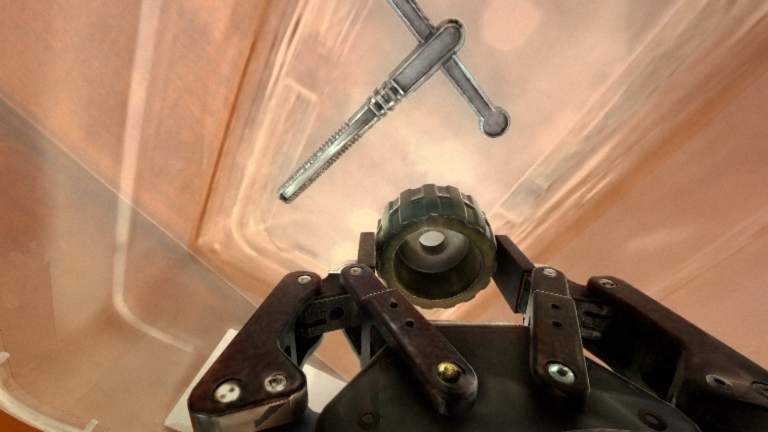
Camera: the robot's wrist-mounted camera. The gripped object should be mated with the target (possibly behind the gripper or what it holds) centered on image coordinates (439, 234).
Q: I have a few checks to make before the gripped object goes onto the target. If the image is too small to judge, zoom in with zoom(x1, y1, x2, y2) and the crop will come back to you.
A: zoom(370, 140, 530, 300)
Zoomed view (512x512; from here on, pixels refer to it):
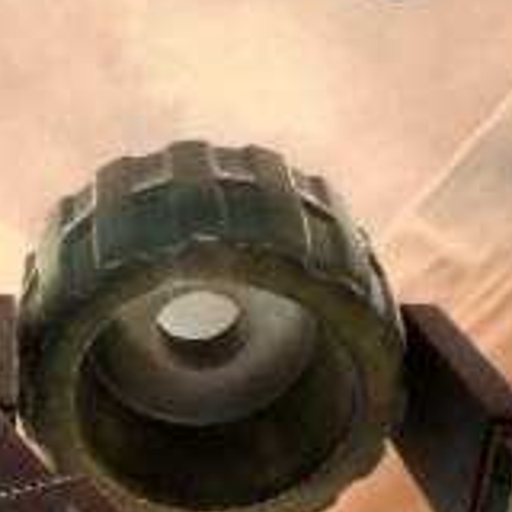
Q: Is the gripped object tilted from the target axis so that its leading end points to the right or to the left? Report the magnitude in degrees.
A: left, 1°
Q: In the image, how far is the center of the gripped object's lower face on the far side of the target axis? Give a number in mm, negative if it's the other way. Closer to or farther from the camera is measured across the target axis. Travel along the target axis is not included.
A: -1.7
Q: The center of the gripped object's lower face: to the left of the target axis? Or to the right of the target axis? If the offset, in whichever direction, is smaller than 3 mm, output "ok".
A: left
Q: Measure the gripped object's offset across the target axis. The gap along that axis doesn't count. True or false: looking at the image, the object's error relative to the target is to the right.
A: False
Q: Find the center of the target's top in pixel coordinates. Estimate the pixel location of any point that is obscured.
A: (223,301)
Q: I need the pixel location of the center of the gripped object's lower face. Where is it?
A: (195,299)
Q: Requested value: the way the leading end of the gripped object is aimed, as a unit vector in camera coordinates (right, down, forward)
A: [0.05, -0.48, 0.88]
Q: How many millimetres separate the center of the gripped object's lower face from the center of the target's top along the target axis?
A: 1.2 mm
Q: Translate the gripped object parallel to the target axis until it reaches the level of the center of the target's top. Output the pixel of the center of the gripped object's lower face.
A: (195,296)
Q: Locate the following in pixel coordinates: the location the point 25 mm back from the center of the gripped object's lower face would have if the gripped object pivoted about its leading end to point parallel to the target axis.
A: (205,389)
